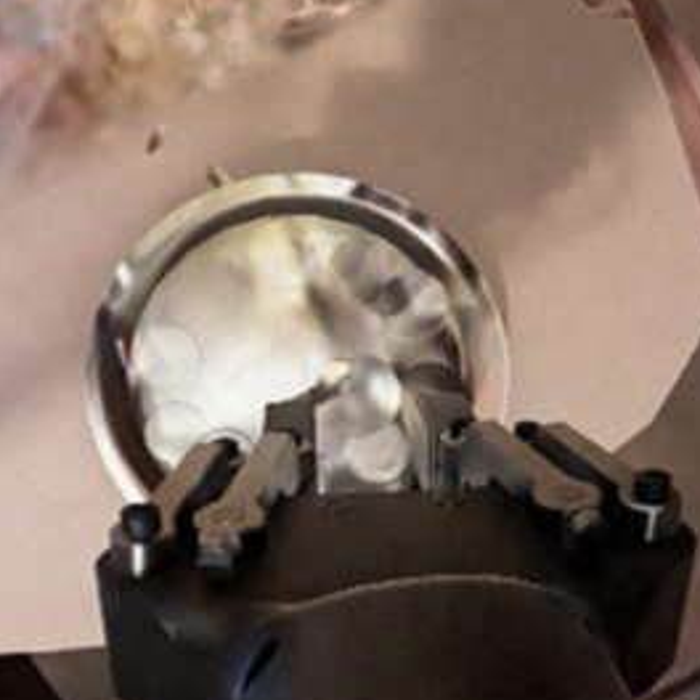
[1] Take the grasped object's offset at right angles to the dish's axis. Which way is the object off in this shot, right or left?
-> It's off to the right.

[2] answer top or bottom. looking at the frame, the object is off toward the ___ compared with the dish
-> top
